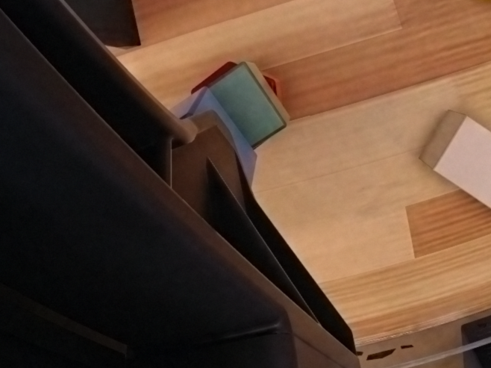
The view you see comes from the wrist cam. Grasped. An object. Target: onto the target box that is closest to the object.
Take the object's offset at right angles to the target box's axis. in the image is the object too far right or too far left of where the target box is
too far left

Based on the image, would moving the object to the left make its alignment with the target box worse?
Yes

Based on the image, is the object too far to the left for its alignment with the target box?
Yes

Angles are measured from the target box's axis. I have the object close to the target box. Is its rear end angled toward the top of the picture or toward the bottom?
Bottom

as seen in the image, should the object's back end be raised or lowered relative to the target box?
it should be raised.

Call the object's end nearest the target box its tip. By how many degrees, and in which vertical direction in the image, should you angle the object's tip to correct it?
14.8° down

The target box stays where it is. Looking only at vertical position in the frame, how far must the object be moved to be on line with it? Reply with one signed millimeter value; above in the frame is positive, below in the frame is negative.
+8.3 mm
